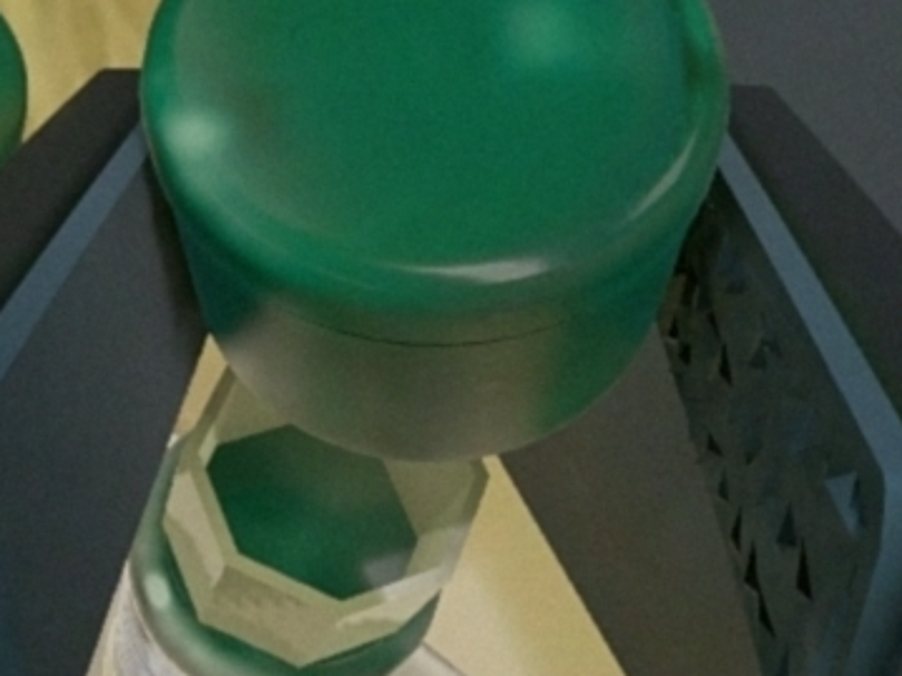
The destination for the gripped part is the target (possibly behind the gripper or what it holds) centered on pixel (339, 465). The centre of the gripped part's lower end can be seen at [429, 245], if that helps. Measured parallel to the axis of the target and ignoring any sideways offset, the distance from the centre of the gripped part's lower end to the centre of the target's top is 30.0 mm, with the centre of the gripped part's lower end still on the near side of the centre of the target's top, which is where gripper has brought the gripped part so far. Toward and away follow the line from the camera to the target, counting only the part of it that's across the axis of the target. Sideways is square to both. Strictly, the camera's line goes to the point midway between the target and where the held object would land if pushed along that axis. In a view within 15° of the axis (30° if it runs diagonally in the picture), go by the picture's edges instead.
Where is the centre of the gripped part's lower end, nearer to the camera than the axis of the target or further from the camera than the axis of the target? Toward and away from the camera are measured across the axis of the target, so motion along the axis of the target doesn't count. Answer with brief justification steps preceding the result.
Bottom at [429, 245], target at [339, 465]
Gap along the axis ≈ 30.0 mm
Pushed straight on, it lands at [340, 412]
Its miss has a component of 46.1 px further from the camera
Scale that way ≈ 9.68 px/mm
Offset = 46.1 / 9.68 = 4.8 mm
Final answer: Further

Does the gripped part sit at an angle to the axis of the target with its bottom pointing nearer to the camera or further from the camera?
Further

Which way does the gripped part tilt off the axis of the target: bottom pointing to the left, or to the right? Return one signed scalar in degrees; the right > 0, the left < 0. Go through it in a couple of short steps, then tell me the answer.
Bottom at [429, 245]
20 mm back along its center line: [435, 70]
If it were straight, that would be at [520, 75]
The difference has a component of 75.9 px to the left
At about 16.59 px/mm, that's 75.9 / 16.59 = 4.6 mm
Its back end leans asin(4.6 / 20) = 13° that way, so its bottom points to the right
Final answer: 13

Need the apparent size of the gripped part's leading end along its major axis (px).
466

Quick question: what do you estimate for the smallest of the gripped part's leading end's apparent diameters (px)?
397

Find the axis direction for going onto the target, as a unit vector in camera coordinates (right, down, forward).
[-0.29, 0.48, 0.82]

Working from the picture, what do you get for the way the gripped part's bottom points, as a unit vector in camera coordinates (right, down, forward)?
[-0.03, 0.49, 0.87]

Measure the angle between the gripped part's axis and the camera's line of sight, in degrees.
32

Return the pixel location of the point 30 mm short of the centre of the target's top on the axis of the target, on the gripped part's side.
[430, 308]
